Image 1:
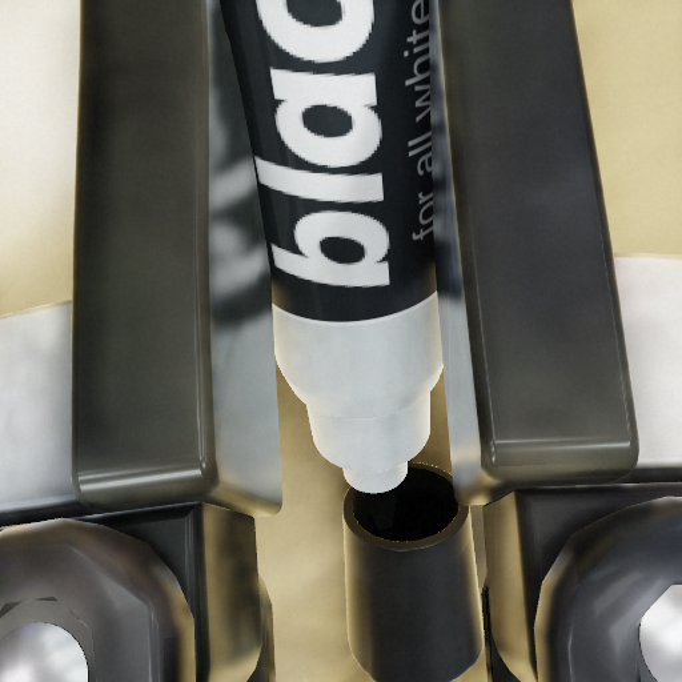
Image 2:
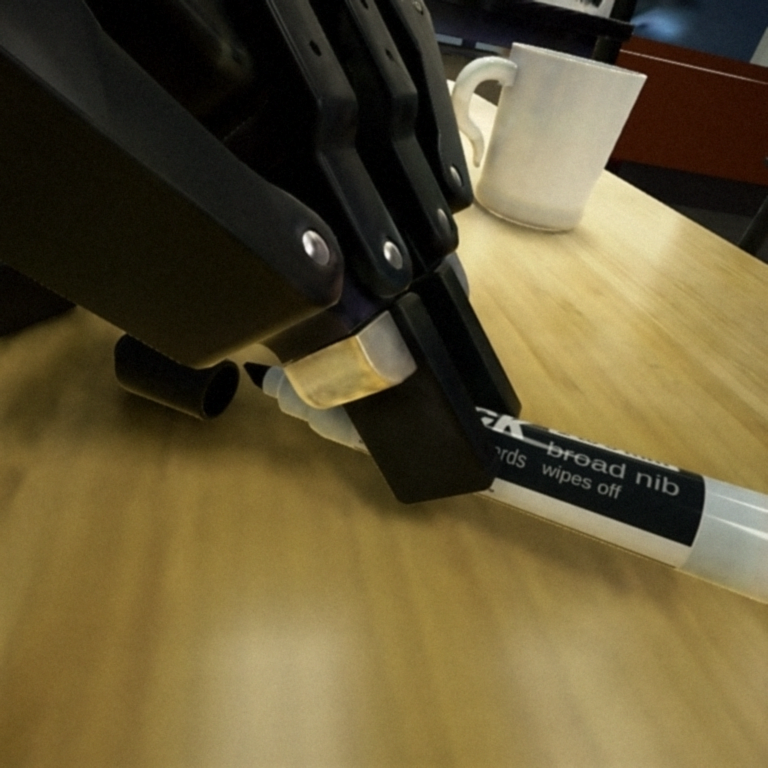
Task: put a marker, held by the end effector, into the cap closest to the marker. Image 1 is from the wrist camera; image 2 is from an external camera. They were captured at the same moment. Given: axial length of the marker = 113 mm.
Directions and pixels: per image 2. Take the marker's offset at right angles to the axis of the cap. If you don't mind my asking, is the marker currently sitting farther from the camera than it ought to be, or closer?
closer

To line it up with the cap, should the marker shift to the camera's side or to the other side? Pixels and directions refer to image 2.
the other side

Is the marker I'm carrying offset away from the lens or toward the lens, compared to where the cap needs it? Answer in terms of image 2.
It's offset toward the lens.

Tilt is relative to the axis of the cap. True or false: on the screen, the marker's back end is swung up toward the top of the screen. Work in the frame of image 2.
True

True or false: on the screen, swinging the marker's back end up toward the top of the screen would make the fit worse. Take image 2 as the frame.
True

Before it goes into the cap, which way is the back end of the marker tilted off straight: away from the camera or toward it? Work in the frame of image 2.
The back end is tilted 4° toward the camera.

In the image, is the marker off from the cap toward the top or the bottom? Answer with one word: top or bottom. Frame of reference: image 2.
top
